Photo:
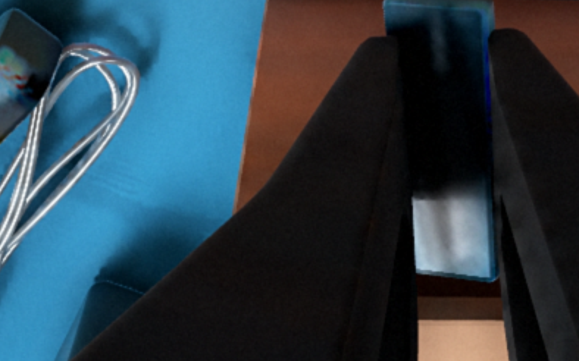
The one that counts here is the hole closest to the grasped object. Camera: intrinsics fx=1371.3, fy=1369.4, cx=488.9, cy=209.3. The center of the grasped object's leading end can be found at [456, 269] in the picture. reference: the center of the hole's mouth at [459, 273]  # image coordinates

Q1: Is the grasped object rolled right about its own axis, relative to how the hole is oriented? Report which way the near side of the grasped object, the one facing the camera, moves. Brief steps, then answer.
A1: Across its leading end, its midline runs from [410, 263] to [502, 275]
Matched to the hole, that would run from [408, 272] to [504, 266]
So it's rolled about 18° left
Answer: No

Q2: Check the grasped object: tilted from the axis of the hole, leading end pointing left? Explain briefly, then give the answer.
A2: Leading end at [456, 269]
20 mm back along its center line: [444, 88]
If it were straight, that would be at [465, 89]
The difference has a component of 21.5 px left
At about 11.37 px/mm, that's 21.5 / 11.37 = 1.9 mm
Its back end leans asin(1.9 / 20) = 5° that way, so its leading end points right
Answer: No

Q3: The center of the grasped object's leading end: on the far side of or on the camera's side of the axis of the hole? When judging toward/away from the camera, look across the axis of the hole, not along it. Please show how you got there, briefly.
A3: Leading end at [456, 269], hole at [459, 273]
Gap along the axis ≈ 2.9 mm
Pushed straight in, it lands at [455, 292]
Its miss has a component of 19.2 px towards the camera
Scale that way ≈ 6.29 px/mm
Offset = 19.2 / 6.29 = 3.1 mm
Answer: Camera's side

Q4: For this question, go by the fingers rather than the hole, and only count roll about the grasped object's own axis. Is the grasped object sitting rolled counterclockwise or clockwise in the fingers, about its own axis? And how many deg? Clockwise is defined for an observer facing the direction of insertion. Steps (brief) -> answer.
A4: Across its leading end, its midline runs from [410, 263] to [502, 275]
Square in the fingers, that would run from [408, 272] to [504, 266]
So it's rolled about 18° clockwise
Answer: Clockwise, 18 degrees
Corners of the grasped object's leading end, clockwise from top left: [416, 251], [508, 263], [497, 287], [404, 275]
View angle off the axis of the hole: 52 degrees
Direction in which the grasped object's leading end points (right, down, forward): [0.04, 0.82, 0.57]
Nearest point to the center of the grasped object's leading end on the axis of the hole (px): [460, 250]
